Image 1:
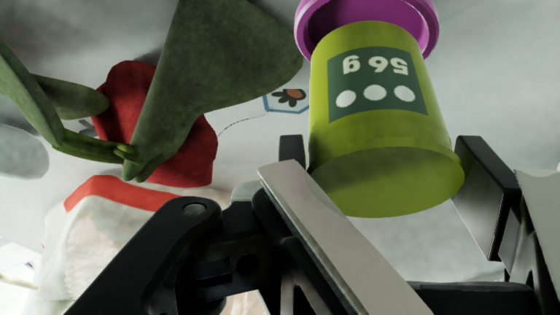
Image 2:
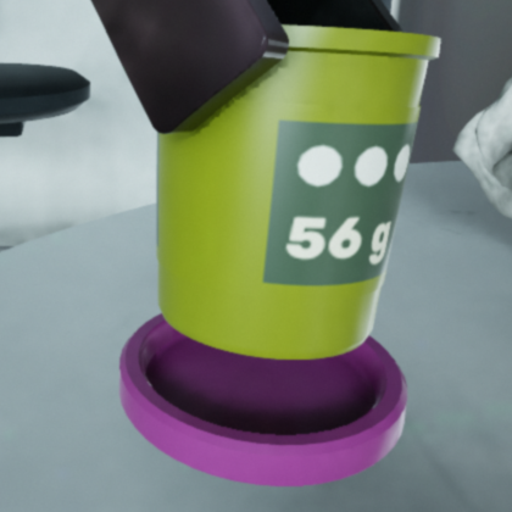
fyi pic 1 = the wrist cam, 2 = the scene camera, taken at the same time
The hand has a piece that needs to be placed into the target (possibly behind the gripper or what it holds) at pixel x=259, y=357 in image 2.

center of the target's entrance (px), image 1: (364, 38)
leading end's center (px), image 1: (364, 57)
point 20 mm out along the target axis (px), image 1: (362, 85)
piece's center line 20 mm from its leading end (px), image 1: (369, 105)
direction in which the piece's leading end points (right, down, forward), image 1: [0.00, -0.87, 0.50]
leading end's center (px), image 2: (261, 315)
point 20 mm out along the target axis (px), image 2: (264, 253)
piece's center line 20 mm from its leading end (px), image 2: (271, 205)
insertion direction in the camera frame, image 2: [-0.01, 0.97, 0.25]
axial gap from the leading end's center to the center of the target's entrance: 8.3 mm
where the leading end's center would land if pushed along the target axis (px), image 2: (259, 357)
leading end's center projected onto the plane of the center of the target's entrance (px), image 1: (365, 38)
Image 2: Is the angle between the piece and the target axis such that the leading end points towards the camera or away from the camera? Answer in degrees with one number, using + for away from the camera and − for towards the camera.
-6
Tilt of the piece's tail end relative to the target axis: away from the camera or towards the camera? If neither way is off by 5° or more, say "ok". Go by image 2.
away
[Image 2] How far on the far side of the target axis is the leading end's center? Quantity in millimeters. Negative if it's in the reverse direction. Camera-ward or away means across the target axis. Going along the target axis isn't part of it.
0.2
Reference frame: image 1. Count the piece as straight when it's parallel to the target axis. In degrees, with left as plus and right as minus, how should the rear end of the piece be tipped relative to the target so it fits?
+6°
